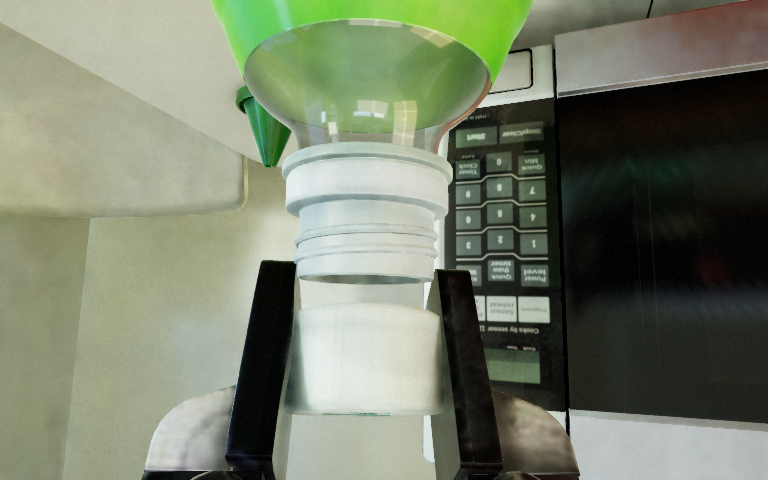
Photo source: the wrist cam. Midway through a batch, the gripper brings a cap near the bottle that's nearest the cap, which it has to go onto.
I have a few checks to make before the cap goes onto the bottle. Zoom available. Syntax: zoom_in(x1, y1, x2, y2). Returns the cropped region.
zoom_in(240, 210, 510, 480)
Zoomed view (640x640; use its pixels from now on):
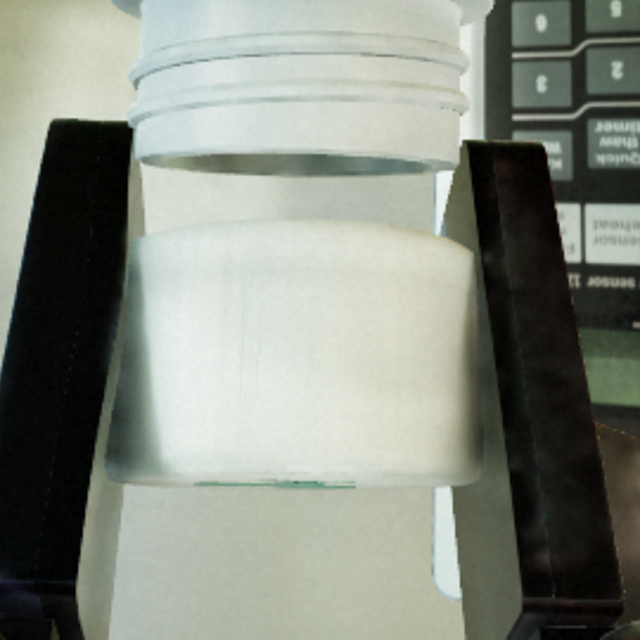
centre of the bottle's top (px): [297, 166]
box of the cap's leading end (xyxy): [110, 213, 483, 294]
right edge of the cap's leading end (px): [481, 261]
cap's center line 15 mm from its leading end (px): [294, 453]
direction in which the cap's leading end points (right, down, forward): [0.00, -0.93, 0.36]
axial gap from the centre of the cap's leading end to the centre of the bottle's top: 7 mm
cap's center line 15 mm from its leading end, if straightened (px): [293, 451]

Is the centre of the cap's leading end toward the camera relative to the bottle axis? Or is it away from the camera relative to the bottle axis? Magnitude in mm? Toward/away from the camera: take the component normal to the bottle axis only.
Can't tell exactly from this view: probably between 1 mm toward and 9 mm away. I'd look again from closer, or from another side.

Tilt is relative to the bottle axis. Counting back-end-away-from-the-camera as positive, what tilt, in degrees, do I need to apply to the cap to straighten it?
12 degrees

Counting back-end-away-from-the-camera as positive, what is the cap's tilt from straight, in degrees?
-12 degrees

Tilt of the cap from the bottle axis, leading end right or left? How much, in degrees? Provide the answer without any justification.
0°
